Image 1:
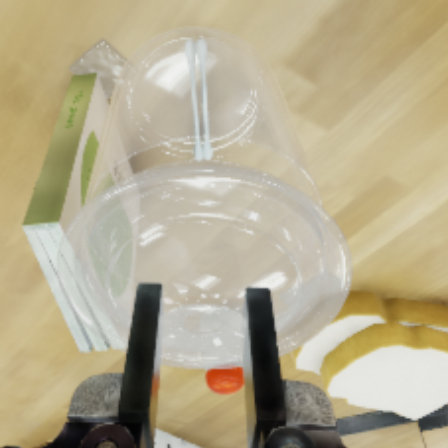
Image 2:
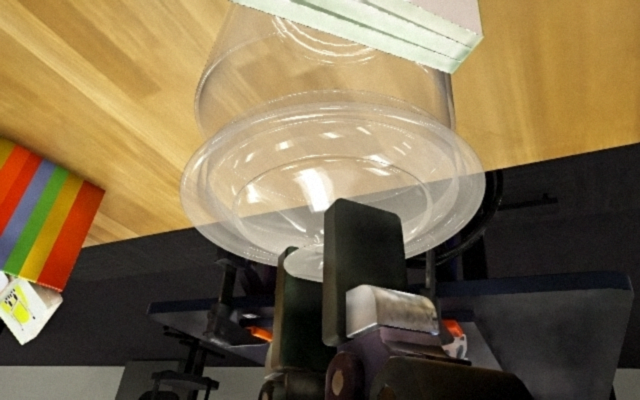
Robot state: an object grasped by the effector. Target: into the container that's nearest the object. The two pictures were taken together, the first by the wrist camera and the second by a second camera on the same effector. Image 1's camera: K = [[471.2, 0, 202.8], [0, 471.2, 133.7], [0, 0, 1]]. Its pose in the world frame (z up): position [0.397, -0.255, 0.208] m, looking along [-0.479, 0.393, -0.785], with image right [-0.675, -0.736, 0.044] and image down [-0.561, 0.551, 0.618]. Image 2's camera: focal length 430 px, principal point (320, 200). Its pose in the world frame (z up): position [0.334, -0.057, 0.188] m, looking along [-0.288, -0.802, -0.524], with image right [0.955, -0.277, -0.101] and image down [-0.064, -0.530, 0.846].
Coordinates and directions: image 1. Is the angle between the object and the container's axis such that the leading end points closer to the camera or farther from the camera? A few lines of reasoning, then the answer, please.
If it were straight, the object would be seen about 53° from end-on
It's seen about 47° from end-on
Its back end leans 53 - 47 = 6° closer to the camera, so its leading end points farther from the camera
Final answer: farther
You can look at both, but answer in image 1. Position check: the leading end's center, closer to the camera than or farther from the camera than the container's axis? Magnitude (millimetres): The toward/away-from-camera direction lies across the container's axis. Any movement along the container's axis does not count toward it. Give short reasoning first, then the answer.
Image 1: leading end at (204, 258), container at (203, 228)
Image 2: leading end at (330, 182), container at (322, 138)
Let g be the gap along the axis, d the offset away from image 1's camera, and s the offset to the right in image 1
s ≈ -0.5 mm
In image 1 it looks 9.9 mm out along the axis: 0.76 g + 0.65 d = 9.9
In image 2 it looks 4.7 mm across the axis (right is positive): -0.94 d - 0.34 s = 4.7
Solving: g = 17.1 mm, d = -4.8 mm
Final answer: closer, 4.8 mm
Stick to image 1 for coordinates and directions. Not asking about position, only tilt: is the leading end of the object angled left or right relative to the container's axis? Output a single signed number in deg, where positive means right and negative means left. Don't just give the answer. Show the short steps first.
Leading end at (204, 258)
30 mm back along its center line: (202, 337)
If it were straight, that would be at (209, 343)
The difference has a component of 6.3 px left
At about 3.47 px/mm, that's 6.3 / 3.47 = 1.8 mm
Its back end leans asin(1.8 / 30) = 3° that way, so its leading end points right
Final answer: 3
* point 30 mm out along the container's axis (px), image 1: (208, 300)
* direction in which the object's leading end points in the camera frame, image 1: [0.02, -0.54, 0.84]
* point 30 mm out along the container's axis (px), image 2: (312, 212)
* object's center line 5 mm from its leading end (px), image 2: (331, 194)
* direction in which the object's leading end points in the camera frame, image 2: [-0.01, -0.84, 0.54]
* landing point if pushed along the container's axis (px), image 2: (335, 142)
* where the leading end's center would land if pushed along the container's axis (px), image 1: (202, 220)
